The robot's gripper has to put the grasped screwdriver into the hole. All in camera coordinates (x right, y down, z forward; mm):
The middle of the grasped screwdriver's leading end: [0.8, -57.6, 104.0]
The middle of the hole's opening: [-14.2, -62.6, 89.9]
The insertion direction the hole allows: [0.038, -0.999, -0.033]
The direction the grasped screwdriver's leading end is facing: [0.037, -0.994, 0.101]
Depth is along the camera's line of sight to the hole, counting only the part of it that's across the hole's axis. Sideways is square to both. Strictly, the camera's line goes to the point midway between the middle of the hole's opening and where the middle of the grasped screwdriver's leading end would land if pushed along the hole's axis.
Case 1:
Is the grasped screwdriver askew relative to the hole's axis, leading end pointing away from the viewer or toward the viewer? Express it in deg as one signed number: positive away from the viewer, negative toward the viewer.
8
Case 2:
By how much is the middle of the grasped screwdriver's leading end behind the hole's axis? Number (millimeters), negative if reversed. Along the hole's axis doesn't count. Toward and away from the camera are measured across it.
12.5
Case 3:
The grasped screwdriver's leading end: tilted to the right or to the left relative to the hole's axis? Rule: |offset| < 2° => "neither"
neither
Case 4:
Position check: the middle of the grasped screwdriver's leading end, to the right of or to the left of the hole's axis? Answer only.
right
